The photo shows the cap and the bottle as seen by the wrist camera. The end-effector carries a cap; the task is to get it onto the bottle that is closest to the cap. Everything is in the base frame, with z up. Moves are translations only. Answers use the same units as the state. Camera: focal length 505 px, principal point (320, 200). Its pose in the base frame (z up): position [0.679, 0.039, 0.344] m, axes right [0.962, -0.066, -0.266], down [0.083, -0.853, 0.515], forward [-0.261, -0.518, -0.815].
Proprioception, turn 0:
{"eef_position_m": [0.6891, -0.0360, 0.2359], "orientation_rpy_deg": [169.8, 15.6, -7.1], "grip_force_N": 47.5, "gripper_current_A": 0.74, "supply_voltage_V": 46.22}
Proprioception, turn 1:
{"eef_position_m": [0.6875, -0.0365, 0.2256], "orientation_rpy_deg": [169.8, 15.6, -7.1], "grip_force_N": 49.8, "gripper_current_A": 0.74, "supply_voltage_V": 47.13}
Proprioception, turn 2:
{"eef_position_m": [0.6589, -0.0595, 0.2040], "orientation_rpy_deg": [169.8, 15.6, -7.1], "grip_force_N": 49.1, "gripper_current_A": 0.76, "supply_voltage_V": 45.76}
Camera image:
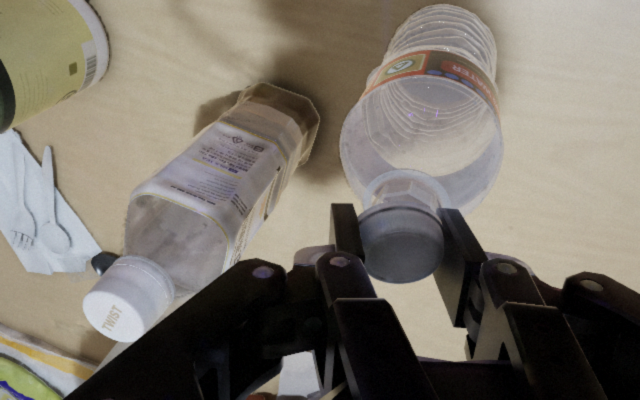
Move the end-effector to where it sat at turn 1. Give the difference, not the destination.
[0.0286, 0.0230, 0.0216]
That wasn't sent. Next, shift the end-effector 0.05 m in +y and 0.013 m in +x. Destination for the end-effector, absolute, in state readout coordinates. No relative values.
[0.6719, -0.0095, 0.2040]
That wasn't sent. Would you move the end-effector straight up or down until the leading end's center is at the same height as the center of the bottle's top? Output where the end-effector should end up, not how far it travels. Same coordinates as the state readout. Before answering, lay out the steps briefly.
Now at [0.6589, -0.0595, 0.2040]
Move by [0.0000, 0.0000, -0.0105]
x: 0.6589 + 0.0000 = 0.6589
y: -0.0595 + 0.0000 = -0.0595
z: 0.2040 - 0.0105 = 0.1935
Final answer: [0.6589, -0.0595, 0.1935]
